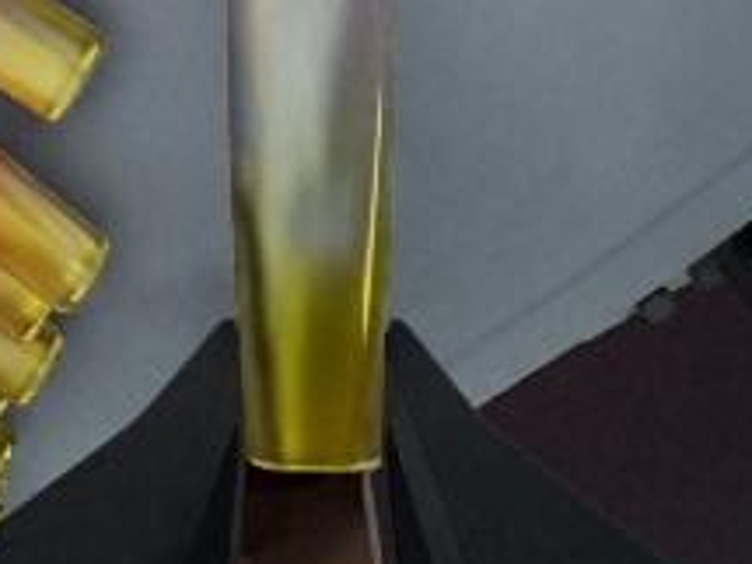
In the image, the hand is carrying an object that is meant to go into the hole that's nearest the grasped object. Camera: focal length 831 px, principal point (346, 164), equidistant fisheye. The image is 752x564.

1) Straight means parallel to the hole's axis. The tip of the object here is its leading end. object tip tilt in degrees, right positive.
-9
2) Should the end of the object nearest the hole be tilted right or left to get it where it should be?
right
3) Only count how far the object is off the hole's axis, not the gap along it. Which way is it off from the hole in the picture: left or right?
Right
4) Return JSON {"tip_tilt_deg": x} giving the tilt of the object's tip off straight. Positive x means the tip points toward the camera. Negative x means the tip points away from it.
{"tip_tilt_deg": 6}
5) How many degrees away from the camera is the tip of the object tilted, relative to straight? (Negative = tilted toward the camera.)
-6°
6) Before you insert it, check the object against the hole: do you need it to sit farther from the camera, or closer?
Farther
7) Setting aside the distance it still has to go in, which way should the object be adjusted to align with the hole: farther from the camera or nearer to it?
Farther
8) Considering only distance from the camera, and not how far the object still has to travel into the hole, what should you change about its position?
Move it farther from the camera
